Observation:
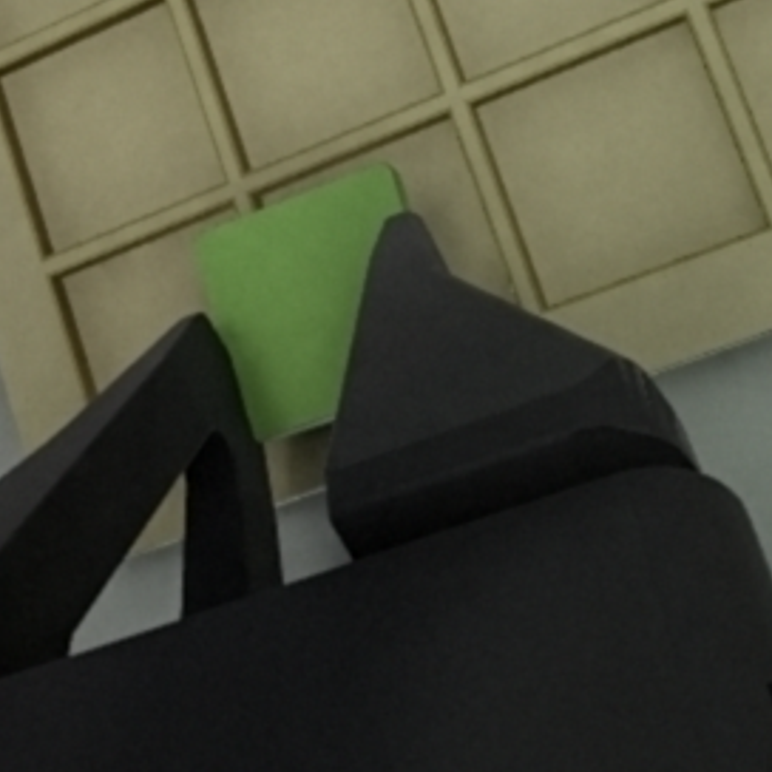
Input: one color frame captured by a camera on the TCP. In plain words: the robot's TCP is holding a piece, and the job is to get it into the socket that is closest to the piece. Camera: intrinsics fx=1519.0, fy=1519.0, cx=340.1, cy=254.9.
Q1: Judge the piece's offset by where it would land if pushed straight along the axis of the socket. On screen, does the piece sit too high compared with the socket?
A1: No
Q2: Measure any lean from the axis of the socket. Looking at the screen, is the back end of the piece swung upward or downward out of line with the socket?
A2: upward
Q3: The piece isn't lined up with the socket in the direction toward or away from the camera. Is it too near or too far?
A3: Too far
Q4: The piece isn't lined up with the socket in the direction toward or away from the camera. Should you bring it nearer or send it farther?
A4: Nearer
